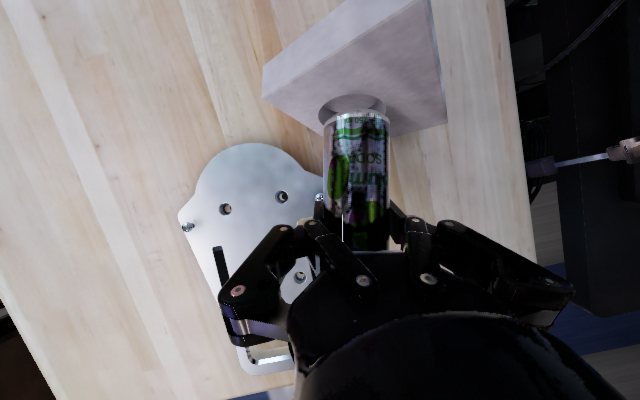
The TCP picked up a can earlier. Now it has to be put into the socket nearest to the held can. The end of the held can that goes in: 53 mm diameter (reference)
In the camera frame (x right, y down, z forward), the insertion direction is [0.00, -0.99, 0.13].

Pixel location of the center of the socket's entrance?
(351, 116)

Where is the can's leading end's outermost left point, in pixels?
(327, 122)

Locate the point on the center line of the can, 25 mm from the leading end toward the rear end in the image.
(355, 151)

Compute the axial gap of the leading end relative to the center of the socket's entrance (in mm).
5

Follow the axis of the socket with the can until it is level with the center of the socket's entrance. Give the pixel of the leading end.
(355, 115)

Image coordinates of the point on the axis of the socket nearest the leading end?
(351, 121)

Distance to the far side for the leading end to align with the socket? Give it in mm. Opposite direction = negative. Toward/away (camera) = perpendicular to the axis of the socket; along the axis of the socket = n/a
0

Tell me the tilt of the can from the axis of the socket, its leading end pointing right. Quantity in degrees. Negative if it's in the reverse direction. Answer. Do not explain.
1

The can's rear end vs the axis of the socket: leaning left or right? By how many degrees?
1° left

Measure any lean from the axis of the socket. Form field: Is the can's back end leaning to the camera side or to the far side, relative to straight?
The back end leans 7° to the far side.
